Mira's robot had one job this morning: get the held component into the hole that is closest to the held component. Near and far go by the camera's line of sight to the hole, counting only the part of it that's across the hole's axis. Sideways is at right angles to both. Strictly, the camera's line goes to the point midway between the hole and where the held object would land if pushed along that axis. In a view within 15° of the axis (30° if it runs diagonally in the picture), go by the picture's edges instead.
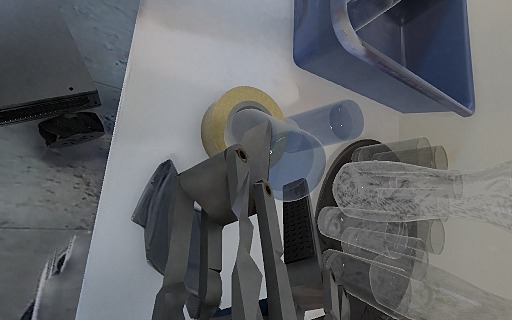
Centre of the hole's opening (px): (253, 129)
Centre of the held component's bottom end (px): (249, 135)
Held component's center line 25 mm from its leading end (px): (255, 139)
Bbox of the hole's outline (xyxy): [231, 105, 272, 153]
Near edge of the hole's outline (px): (233, 136)
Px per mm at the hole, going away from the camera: 0.6
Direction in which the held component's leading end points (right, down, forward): [-0.29, -0.31, 0.91]
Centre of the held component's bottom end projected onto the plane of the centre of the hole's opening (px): (242, 137)
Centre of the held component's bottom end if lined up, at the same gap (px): (260, 126)
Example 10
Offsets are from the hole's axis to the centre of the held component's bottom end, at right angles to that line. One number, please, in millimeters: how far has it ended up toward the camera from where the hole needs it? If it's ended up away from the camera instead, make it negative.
+20 mm
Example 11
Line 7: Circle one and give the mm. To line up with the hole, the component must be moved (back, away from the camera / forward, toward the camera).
Back, away from the camera, 20 mm
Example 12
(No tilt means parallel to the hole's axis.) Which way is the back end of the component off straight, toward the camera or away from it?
Toward the camera, by 21°.
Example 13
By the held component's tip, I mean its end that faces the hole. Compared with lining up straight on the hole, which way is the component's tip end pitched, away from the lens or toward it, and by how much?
Away from the lens, 21°
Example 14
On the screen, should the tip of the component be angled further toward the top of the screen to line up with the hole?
No
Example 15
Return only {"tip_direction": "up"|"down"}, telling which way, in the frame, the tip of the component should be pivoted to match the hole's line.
{"tip_direction": "down"}
